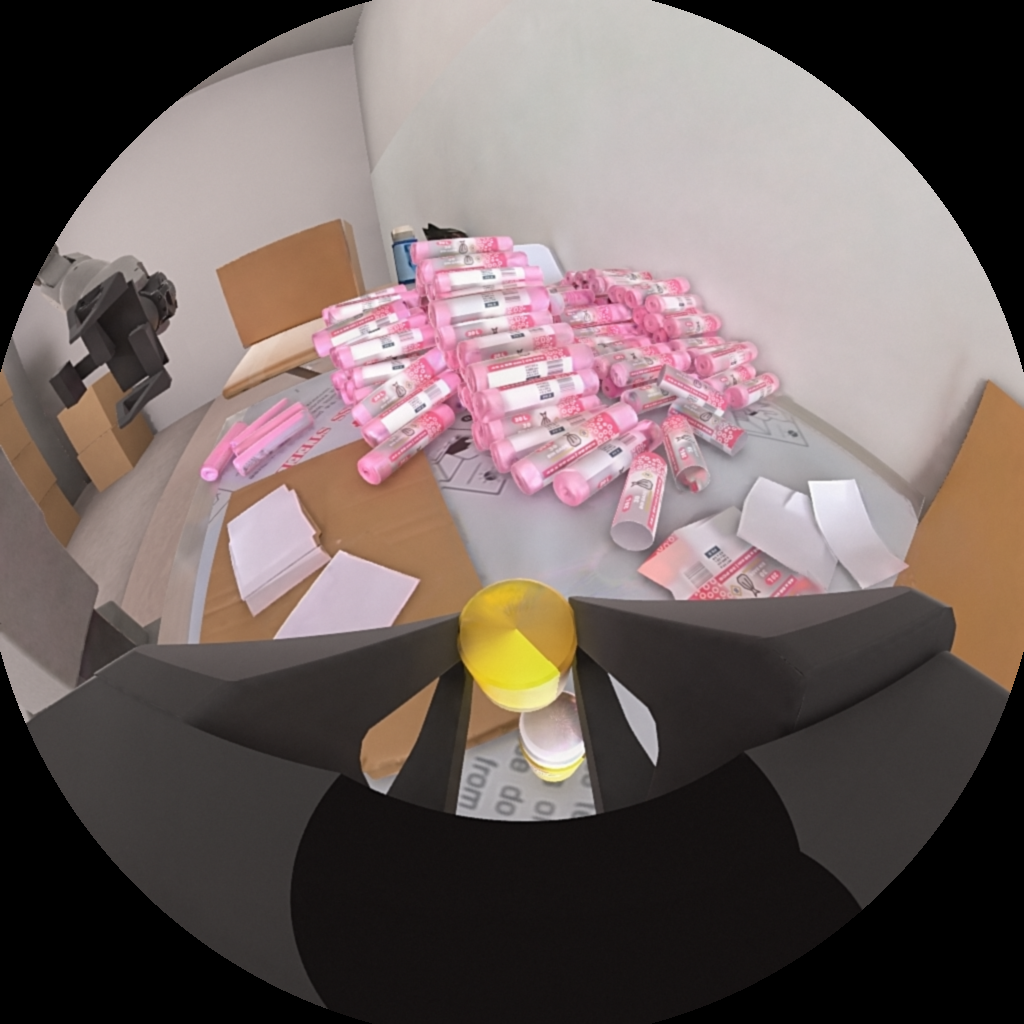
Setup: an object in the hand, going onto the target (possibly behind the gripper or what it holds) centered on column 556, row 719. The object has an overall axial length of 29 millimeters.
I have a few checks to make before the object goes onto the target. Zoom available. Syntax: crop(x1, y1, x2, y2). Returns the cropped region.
crop(430, 510, 680, 760)
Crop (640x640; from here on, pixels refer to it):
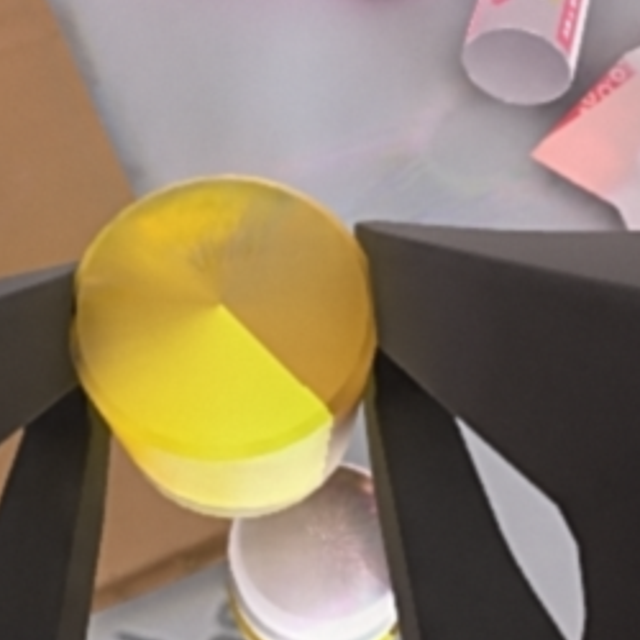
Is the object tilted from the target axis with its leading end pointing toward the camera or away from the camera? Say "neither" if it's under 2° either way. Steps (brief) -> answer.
Leading end at [237, 403]
20 mm back along its center line: [227, 342]
If it were straight, that would be at [221, 324]
The difference has a component of 17.4 px toward the camera
At about 9.85 px/mm, that's 17.4 / 9.85 = 1.8 mm
Its rear end leans asin(1.8 / 20) = 5° that way, so its leading end points away from the camera
Answer: Away
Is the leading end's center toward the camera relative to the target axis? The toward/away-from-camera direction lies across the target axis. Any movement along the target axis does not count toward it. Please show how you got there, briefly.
Leading end at [237, 403], target at [323, 537]
Gap along the axis ≈ 4.0 mm
Pushed straight on, it lands at [239, 415]
Its miss has a component of 130.7 px away from the camera
Scale that way ≈ 8.5 px/mm
Offset = 130.7 / 8.5 = 15.4 mm
Answer: No
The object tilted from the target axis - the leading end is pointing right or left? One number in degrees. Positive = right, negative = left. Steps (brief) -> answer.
Leading end at [237, 403]
20 mm back along its center line: [227, 342]
If it were straight, that would be at [221, 324]
The difference has a component of 4.1 px right
At about 11.15 px/mm, that's 4.1 / 11.15 = 0.4 mm
Its rear end leans asin(0.4 / 20) = 1° that way, so its leading end points left
Answer: -1
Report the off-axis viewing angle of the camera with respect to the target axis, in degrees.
13°
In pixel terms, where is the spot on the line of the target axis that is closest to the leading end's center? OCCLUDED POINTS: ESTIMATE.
[323, 529]
